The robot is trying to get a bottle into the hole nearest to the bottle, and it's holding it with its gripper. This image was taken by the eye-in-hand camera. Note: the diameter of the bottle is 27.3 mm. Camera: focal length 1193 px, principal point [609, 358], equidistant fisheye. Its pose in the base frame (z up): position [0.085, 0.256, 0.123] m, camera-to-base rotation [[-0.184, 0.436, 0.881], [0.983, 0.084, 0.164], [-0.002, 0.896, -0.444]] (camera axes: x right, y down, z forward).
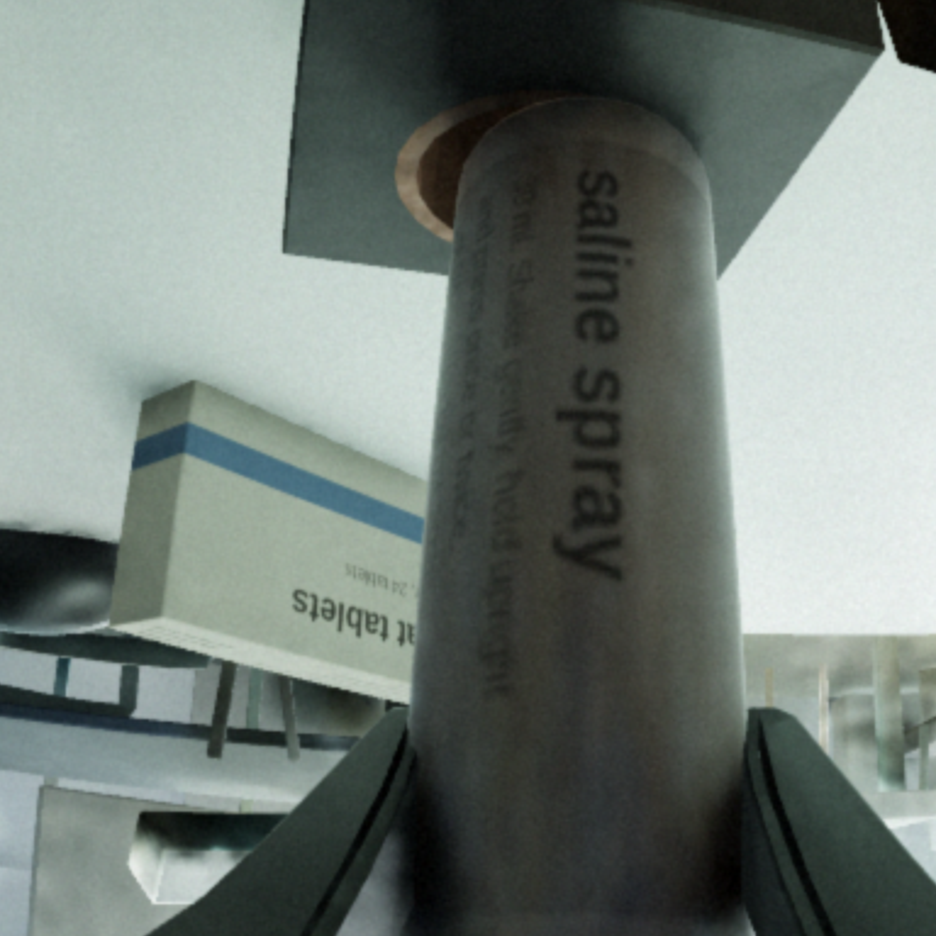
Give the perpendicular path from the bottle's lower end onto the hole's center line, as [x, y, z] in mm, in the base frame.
[4.9, -3.5, 0.0]

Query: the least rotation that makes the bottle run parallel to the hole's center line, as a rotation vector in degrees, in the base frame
[-2, 10, 0]

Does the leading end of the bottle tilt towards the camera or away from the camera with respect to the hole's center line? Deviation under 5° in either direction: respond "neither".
away

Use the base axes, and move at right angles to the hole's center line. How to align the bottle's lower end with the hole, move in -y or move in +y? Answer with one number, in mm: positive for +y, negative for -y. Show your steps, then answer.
Move right ≈ -4.2 mm, along [-0.14, 0.99, 0.00]
Move away from the camera ≈ 4.4 mm, along [0.99, 0.14, 0.00]
y: -4.2 × 0.99 + 4.4 × 0.14 = -3.5 mm
Answer: -3.5

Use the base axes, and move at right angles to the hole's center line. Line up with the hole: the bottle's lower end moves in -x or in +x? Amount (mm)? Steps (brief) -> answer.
Move right ≈ -4.2 mm, along [-0.14, 0.99, 0.00]
Move away from the camera ≈ 4.4 mm, along [0.99, 0.14, 0.00]
x: -4.2 × -0.14 + 4.4 × 0.99 = 4.9 mm
Answer: 4.9 mm +x

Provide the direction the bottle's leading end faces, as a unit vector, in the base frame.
[0.18, 0.03, -0.98]

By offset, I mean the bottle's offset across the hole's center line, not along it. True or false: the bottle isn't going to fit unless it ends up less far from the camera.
False

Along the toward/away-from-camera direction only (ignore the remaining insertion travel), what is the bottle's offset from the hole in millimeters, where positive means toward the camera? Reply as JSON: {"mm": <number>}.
{"mm": 4.4}
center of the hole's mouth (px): [546, 186]
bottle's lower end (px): [584, 181]
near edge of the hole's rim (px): [547, 104]
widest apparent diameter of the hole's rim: 262 px
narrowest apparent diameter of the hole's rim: 149 px
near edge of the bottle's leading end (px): [588, 89]
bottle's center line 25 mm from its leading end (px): [581, 362]
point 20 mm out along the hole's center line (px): [541, 341]
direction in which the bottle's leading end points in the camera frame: [0.00, -0.80, 0.60]
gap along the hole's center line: 2.2 mm
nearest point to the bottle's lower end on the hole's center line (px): [546, 202]
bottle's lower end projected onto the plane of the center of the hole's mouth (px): [584, 165]
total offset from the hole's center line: 6.1 mm
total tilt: 11°
